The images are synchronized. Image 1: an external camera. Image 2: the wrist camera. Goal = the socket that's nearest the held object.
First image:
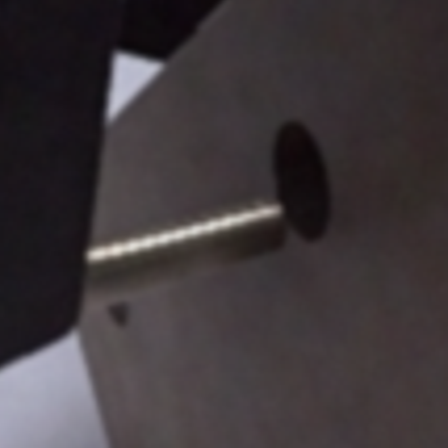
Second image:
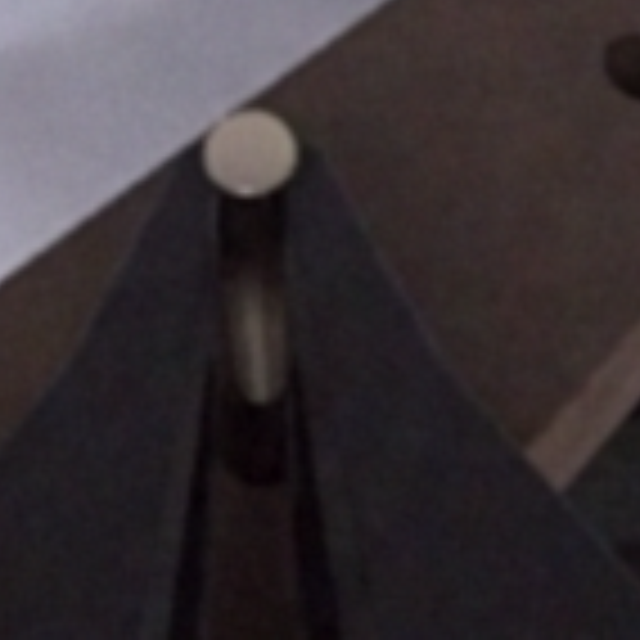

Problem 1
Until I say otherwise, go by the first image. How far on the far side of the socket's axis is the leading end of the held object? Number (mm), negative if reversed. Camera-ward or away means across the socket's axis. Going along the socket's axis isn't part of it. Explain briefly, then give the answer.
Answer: The first image: leading end at (276, 221), socket at (300, 182)
The second image: leading end at (261, 377), socket at (263, 423)
Let g be the gap along the axis, d the offset away from the first image's camera, and s the offset downward in the first image
s ≈ 2.8 mm
In the first image it looks 2.8 mm out along the axis: 0.91 g + 0.41 d = 2.8
In the second image it looks 0.3 mm across the axis (right is positive): 0.89 d - 0.46 s = 0.3
Solving: g = 2.3 mm, d = 1.8 mm
=> +1.8
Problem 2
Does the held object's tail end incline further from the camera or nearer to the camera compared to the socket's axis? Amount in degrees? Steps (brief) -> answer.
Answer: If it were straight, the held object would be seen about 67° from end-on
It's seen about 68° from end-on
Its tail end leans 68 - 67 = 1° further from the camera, so its leading end points nearer to the camera
=> Further, 1°
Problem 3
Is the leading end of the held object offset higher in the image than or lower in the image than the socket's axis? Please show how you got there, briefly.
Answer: Leading end at (276, 221), socket at (300, 182)
Gap along the axis ≈ 2.3 mm
Pushed straight in, it lands at (299, 214)
Its miss has a component of 31.1 px toward the bottom of the picture
Scale that way ≈ 10.94 px/mm
Offset = 31.1 / 10.94 = 2.8 mm
=> Lower
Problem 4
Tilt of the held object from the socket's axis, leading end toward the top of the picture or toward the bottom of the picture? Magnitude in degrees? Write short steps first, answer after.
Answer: Leading end at (276, 221)
10 mm back along its center line: (175, 250)
If it were straight, that would be at (176, 251)
The difference has a component of 0.6 px toward the top of the picture
At about 10.87 px/mm, that's 0.6 / 10.87 = 0.1 mm
Its tail end leans asin(0.1 / 10) = 1° that way, so its leading end points toward the bottom of the picture
=> Down, 1°
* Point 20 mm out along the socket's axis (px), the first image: (96, 242)
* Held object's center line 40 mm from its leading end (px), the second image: (250, 151)
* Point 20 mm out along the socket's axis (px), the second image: (253, 327)
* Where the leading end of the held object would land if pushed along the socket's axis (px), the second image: (262, 387)
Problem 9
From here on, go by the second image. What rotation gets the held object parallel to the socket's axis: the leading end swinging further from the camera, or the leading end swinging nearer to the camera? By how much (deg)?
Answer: 0°
